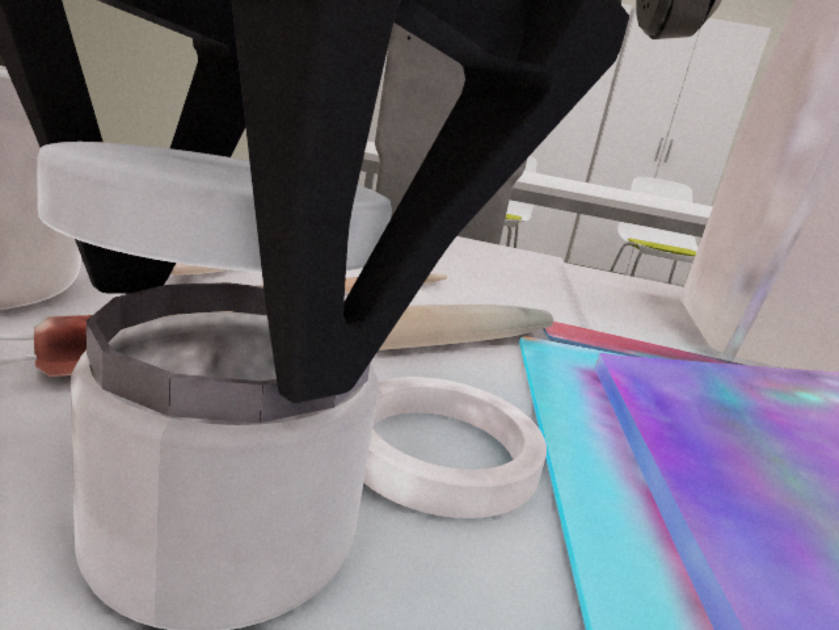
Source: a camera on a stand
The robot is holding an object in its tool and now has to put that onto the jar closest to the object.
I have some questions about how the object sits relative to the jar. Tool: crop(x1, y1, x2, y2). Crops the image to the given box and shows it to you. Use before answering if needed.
crop(0, 0, 520, 520)
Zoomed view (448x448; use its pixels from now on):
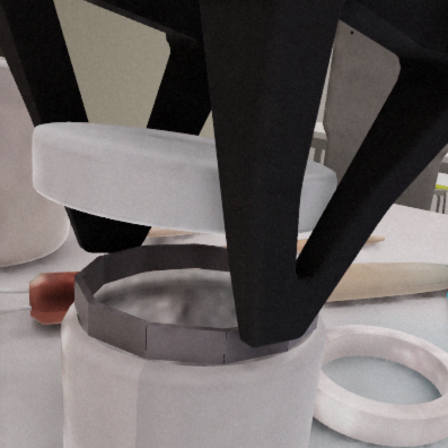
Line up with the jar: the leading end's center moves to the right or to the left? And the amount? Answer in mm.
3.7 mm right
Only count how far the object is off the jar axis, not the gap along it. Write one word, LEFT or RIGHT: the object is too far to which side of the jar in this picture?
LEFT
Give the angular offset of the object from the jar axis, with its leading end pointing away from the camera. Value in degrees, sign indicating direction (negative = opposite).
-1
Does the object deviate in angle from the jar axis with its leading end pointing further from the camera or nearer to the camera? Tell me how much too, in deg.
1° nearer
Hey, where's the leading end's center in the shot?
[197, 196]
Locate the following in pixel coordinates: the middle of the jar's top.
[208, 278]
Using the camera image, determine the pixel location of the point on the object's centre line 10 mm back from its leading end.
[201, 151]
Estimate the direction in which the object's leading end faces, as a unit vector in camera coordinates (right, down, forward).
[-0.18, 0.94, 0.29]
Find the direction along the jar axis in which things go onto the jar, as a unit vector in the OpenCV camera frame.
[-0.17, 0.93, 0.31]
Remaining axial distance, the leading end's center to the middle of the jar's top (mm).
19.1 mm
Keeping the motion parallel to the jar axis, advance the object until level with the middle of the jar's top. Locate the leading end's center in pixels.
[192, 275]
